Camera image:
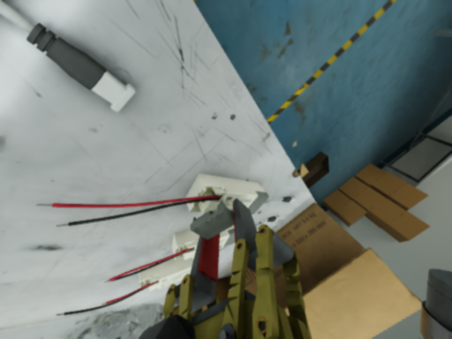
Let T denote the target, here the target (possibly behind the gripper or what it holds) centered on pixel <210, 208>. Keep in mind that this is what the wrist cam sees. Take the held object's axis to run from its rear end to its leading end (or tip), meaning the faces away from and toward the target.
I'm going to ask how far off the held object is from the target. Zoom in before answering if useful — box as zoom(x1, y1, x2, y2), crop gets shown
zoom(170, 160, 270, 260)
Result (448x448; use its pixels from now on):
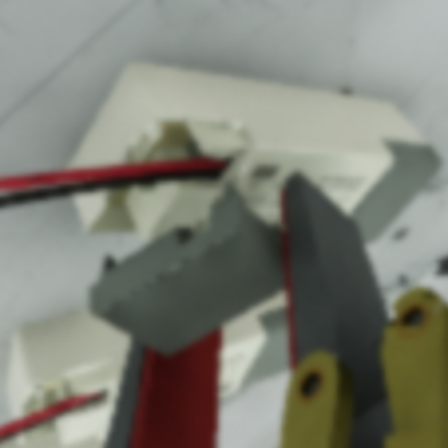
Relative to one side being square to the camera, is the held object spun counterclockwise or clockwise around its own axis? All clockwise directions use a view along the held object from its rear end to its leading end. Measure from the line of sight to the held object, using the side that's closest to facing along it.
counterclockwise
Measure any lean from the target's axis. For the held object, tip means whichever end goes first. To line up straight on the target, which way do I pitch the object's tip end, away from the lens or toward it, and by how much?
Toward the lens, 11°
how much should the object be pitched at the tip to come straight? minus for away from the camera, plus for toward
+11°
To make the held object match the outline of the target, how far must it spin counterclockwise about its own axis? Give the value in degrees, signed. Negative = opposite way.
+25
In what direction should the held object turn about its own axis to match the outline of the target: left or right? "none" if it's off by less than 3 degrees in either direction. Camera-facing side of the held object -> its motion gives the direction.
left
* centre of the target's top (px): (181, 217)
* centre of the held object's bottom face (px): (193, 238)
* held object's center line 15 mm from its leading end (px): (201, 293)
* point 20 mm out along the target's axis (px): (214, 285)
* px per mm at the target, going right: 4.1
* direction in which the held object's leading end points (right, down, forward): [-0.18, -0.57, 0.80]
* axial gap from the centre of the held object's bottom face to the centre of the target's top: 8.2 mm
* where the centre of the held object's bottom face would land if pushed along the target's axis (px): (180, 211)
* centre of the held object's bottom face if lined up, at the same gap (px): (194, 243)
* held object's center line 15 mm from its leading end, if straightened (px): (219, 292)
